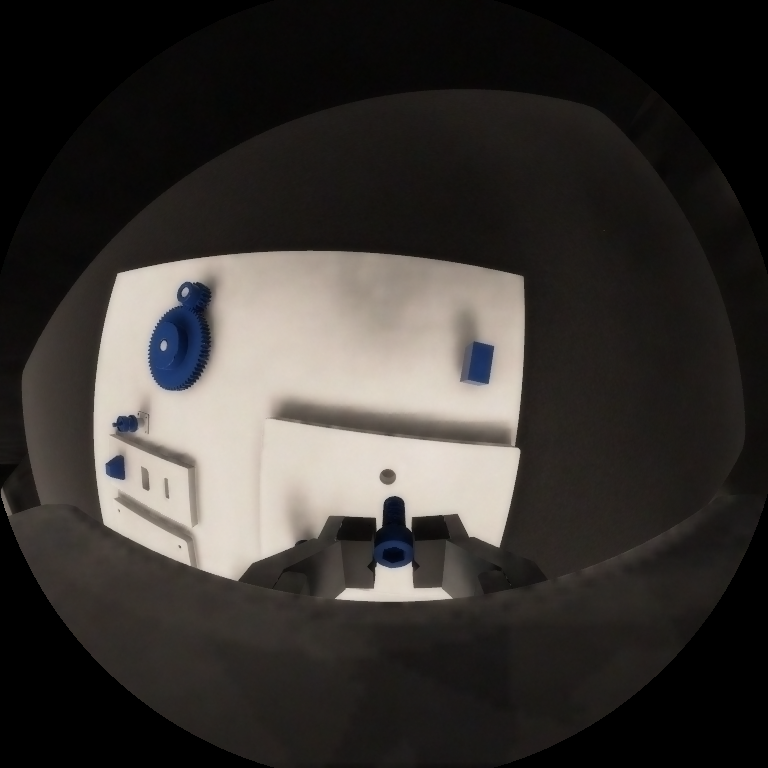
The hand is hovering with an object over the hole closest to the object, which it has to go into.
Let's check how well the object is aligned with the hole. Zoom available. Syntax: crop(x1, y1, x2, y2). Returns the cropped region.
crop(340, 430, 500, 590)
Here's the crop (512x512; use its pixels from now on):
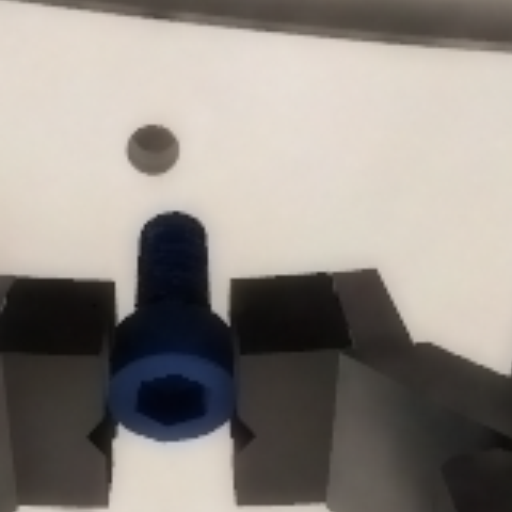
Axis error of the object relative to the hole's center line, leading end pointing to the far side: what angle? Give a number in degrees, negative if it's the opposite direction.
-12.7
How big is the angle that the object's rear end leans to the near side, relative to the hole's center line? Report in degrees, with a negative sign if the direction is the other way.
-12.7
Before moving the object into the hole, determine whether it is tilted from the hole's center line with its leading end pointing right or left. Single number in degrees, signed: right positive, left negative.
-0.7
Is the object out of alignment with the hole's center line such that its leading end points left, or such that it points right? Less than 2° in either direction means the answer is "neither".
neither
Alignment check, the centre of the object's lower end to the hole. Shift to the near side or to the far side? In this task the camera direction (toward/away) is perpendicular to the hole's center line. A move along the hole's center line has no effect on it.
far side
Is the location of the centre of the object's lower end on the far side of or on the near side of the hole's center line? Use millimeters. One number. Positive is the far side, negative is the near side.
-2.8
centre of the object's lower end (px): (173, 236)
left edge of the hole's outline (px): (126, 148)
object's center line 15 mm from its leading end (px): (172, 314)
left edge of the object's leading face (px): (139, 235)
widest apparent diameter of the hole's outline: 53 px
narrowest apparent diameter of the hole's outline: 49 px
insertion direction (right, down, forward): [0.04, 0.05, 1.00]
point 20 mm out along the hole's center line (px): (149, 186)
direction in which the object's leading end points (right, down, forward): [0.03, -0.17, 0.99]
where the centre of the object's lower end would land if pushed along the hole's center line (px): (173, 135)
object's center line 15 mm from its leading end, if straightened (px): (172, 288)
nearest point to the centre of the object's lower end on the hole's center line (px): (143, 256)
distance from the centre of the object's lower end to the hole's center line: 4.4 mm
